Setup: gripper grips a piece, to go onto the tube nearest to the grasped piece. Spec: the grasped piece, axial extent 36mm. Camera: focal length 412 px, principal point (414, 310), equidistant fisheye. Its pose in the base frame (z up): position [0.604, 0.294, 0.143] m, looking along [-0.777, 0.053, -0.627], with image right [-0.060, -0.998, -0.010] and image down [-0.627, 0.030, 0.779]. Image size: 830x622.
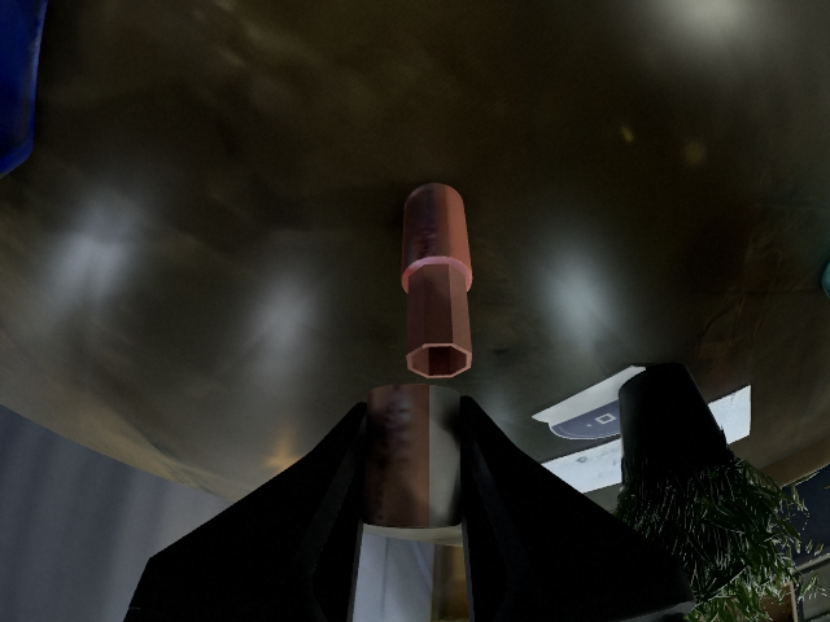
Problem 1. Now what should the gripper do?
Swing the piece's rear end 14° nearer to the camera, pivoting on its leading end. Move the piece 0.8 cm to the right and 0.3 cm further from the camera. Then slide it straight on.
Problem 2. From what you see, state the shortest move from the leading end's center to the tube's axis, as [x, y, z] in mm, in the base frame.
[-3.7, -7.4, 0.0]
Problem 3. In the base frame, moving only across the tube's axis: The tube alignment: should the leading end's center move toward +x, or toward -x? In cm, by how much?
-x, 0.4 cm
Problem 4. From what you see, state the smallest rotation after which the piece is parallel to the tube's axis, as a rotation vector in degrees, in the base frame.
[1, 14, 0]
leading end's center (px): (413, 394)
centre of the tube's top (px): (439, 361)
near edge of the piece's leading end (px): (411, 382)
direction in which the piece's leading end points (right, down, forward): [0.01, -0.91, 0.41]
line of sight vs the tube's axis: 58°
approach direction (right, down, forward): [0.01, -0.78, 0.63]
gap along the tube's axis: 1.3 cm
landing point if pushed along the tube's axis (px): (414, 355)
